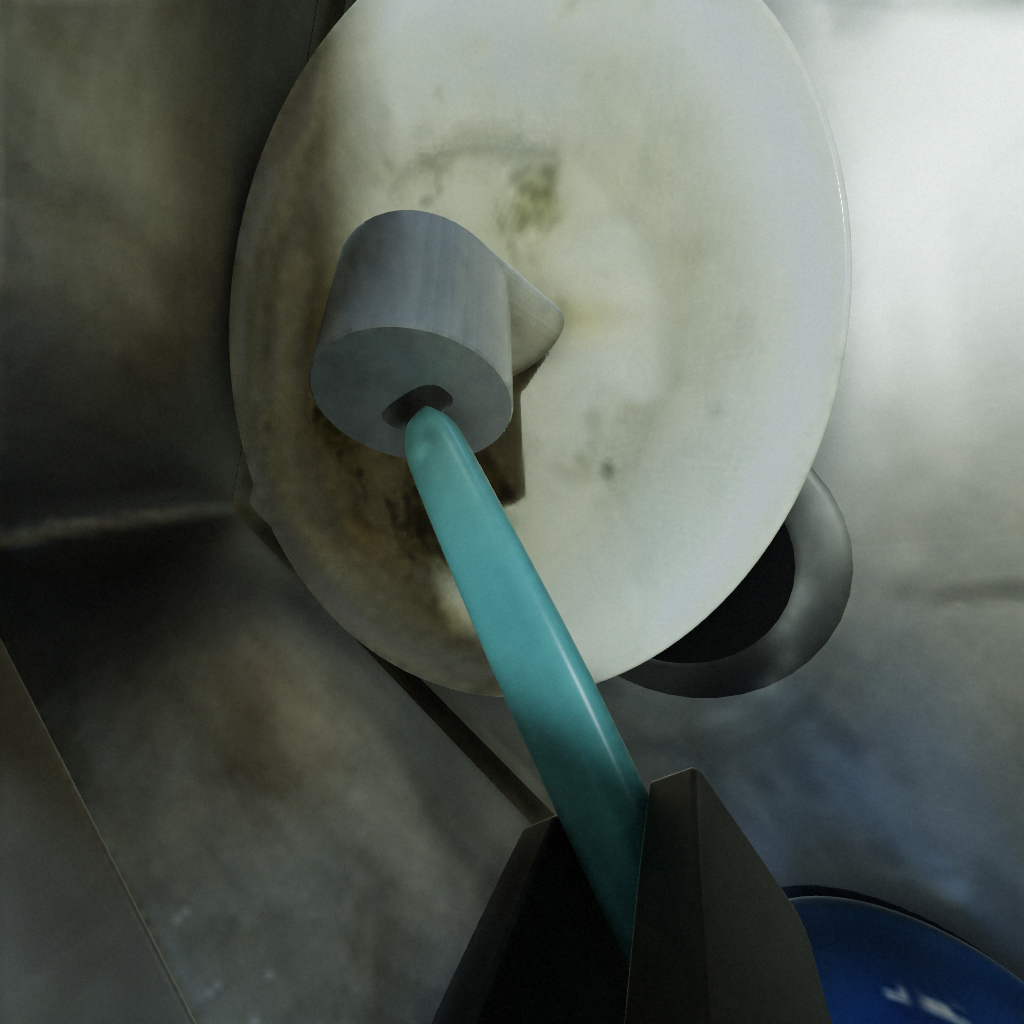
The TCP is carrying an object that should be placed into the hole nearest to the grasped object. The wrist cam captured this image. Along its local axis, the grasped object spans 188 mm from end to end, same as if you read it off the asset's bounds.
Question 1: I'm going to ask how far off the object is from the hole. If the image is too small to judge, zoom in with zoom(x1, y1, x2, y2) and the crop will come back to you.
zoom(250, 310, 640, 700)
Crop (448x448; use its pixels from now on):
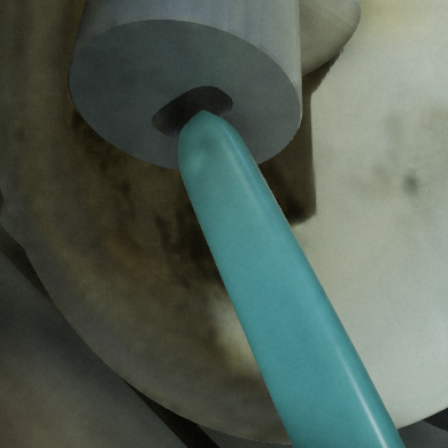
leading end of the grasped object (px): (193, 122)
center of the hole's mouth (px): (191, 114)
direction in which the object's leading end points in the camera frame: [-0.43, -0.81, 0.40]
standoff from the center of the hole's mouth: 2 mm
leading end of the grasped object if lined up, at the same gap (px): (190, 123)
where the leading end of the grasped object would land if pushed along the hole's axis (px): (194, 113)
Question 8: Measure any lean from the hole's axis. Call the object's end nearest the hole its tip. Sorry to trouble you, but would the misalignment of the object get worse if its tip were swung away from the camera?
Yes
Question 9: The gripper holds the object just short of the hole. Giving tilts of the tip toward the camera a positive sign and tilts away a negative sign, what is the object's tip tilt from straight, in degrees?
-9°
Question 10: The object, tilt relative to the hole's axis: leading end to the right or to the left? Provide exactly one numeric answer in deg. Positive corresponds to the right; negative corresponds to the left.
-23
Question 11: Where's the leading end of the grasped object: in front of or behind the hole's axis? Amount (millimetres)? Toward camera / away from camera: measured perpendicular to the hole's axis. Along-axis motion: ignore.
in front, 1 mm
